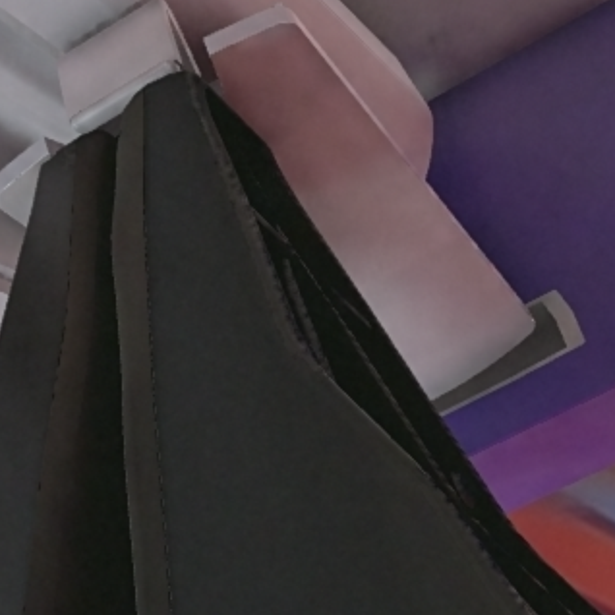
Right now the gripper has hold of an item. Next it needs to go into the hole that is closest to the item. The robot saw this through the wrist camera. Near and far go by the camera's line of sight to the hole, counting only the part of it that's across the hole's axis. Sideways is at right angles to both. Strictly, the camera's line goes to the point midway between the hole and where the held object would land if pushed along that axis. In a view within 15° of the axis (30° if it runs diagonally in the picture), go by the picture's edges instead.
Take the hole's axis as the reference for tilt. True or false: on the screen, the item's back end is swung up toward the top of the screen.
True
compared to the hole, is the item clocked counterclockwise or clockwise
counterclockwise
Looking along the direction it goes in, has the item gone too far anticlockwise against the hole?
Yes
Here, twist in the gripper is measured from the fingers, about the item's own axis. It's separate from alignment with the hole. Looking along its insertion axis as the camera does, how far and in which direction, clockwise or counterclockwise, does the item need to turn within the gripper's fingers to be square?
It needs to turn 2° clockwise in the fingers.
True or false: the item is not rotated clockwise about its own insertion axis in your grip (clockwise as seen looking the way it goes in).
True
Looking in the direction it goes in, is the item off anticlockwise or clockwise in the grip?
anticlockwise
